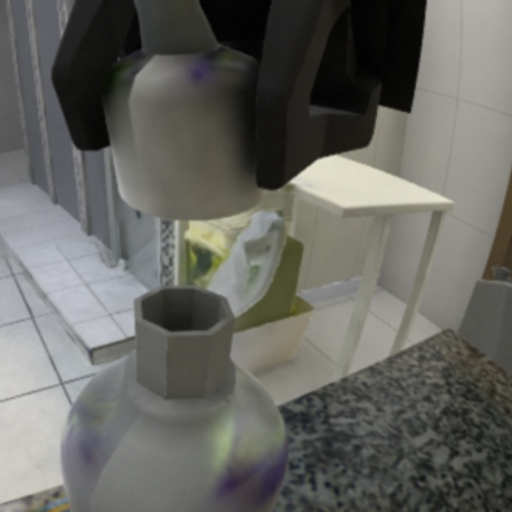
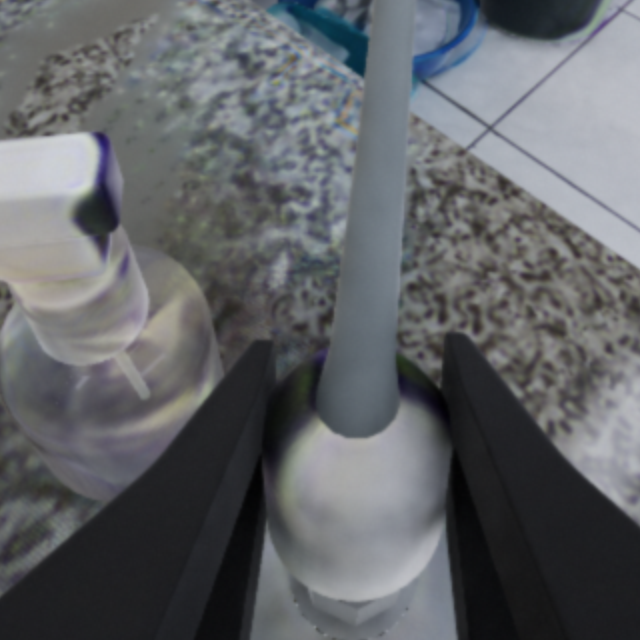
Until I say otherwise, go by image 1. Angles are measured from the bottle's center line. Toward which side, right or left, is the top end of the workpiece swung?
left
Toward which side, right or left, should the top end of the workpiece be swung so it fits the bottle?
right
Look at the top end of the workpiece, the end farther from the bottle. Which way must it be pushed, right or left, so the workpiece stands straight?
Right
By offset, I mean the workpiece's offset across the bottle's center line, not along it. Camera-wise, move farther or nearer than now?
Nearer
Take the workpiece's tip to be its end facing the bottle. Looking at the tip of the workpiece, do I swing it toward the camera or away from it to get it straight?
Toward
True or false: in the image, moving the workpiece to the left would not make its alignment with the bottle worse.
True
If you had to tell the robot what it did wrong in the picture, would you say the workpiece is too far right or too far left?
I'd say it's too far right.
